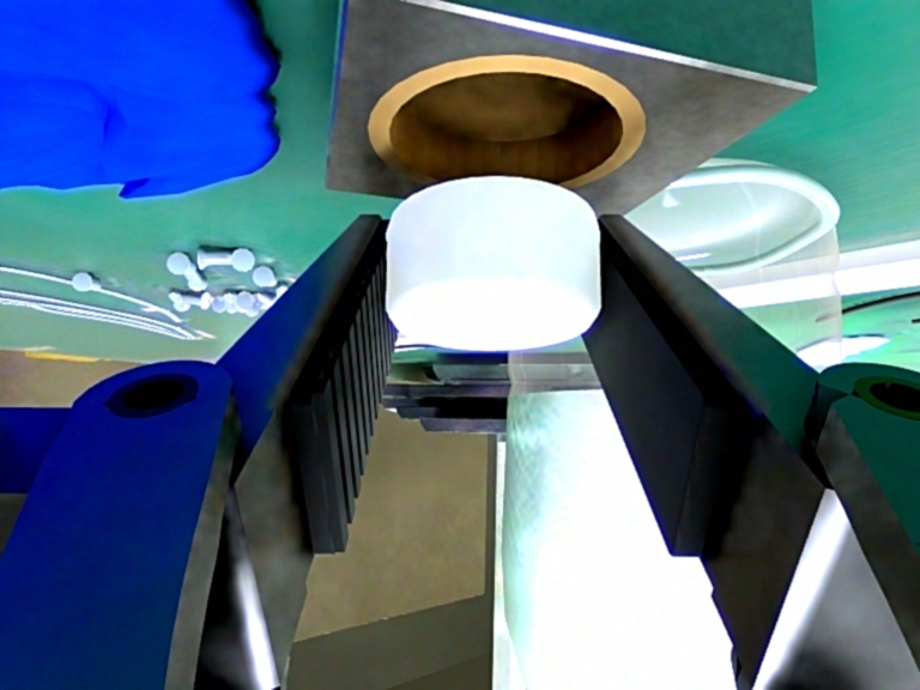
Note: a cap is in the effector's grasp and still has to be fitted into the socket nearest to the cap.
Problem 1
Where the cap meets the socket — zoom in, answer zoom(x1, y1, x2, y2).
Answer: zoom(280, 0, 780, 500)
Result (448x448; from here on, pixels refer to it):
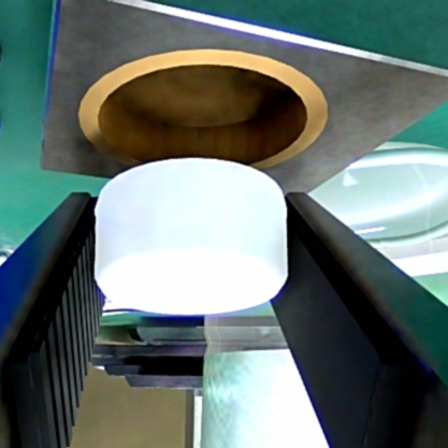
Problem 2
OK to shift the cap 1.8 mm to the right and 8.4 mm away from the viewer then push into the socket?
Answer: No. That move goes the wrong way. Tilt the cap's tail end 6° away from the viewer, pivoting on its leading end. Shift the cap 1.8 mm to the right and 8.4 mm toward the viewer. Then push it straight in.
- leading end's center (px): [189, 207]
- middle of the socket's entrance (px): [200, 128]
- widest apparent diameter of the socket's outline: 209 px
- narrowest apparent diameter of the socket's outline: 106 px
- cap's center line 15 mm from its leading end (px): [190, 281]
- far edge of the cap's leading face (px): [189, 243]
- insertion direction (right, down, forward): [0.03, -0.99, 0.15]
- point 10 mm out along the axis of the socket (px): [199, 181]
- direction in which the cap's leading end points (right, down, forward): [0.01, -0.97, 0.26]
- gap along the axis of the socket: 11.8 mm
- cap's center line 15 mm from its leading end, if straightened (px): [188, 283]
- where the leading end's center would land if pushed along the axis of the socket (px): [190, 149]
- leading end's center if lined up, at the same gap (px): [199, 190]
